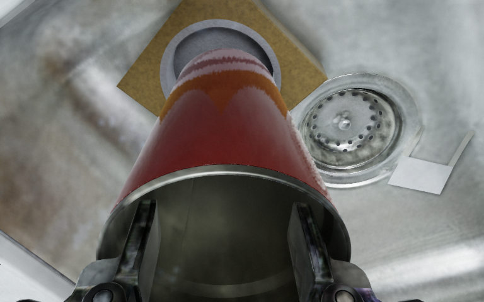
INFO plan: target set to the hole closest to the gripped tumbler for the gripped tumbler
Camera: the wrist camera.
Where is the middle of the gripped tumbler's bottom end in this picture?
(225, 96)
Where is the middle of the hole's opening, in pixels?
(220, 82)
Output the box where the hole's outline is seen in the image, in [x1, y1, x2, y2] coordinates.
[166, 26, 274, 128]
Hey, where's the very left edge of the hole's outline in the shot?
(166, 69)
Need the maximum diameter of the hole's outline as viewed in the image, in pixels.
109 px
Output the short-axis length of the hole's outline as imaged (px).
100 px
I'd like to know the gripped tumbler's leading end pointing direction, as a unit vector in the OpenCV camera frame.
[-0.04, -0.56, 0.83]
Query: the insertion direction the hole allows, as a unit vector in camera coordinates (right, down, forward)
[0.04, -0.58, 0.82]
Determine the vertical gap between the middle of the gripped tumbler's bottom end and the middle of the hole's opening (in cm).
0.50 cm
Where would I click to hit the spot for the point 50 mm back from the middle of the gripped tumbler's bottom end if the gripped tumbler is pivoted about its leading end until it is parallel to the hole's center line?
(218, 135)
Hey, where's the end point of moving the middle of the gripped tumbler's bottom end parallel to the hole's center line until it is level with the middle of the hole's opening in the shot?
(226, 93)
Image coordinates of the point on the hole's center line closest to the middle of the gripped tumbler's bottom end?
(219, 85)
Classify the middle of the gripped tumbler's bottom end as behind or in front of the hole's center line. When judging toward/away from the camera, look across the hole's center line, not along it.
Behind
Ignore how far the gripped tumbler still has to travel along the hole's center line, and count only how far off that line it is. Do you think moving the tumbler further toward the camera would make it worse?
No
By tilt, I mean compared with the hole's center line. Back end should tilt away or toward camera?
away
